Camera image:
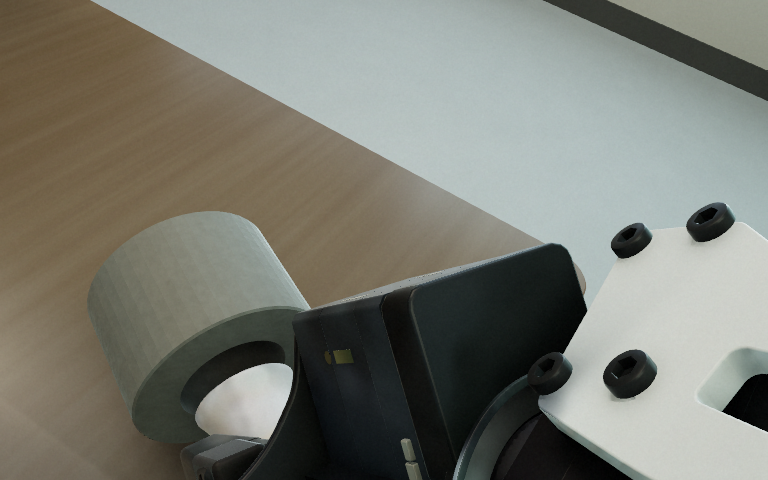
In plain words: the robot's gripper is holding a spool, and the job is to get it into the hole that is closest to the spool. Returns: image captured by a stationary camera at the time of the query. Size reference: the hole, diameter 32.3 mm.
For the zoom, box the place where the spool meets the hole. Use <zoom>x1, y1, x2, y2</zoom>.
<zoom>150, 300, 320, 470</zoom>
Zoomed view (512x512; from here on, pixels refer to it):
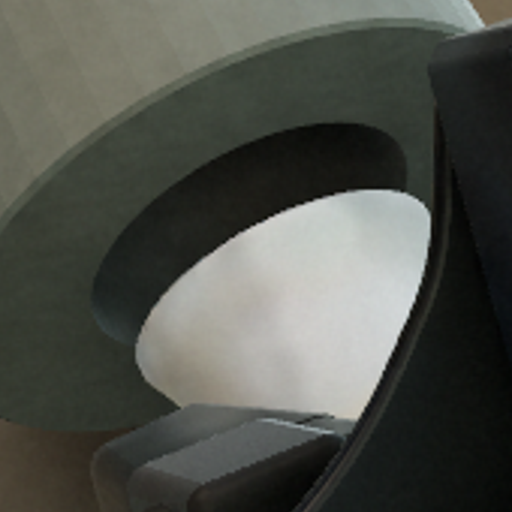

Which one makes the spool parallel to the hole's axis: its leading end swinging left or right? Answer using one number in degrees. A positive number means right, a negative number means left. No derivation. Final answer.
-1

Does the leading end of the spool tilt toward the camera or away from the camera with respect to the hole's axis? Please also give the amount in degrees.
3° toward

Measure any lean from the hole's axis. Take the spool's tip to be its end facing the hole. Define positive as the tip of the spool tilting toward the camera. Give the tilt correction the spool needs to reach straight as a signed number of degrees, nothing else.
-3

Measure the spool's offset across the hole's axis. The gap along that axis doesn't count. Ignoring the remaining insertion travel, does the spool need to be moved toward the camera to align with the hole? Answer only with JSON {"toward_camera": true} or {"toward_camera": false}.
{"toward_camera": false}

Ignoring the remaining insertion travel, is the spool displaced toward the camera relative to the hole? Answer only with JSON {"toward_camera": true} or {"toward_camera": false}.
{"toward_camera": true}
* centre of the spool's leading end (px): [285, 287]
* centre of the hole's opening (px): [255, 238]
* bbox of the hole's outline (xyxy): [90, 122, 406, 348]
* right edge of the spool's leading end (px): [426, 210]
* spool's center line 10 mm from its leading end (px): [331, 376]
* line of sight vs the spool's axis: 65°
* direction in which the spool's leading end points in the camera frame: [-0.51, -0.70, 0.49]
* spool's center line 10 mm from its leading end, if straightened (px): [332, 373]
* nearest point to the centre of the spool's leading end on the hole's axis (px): [286, 297]
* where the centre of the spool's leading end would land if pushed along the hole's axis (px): [254, 228]
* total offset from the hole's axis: 1.8 mm
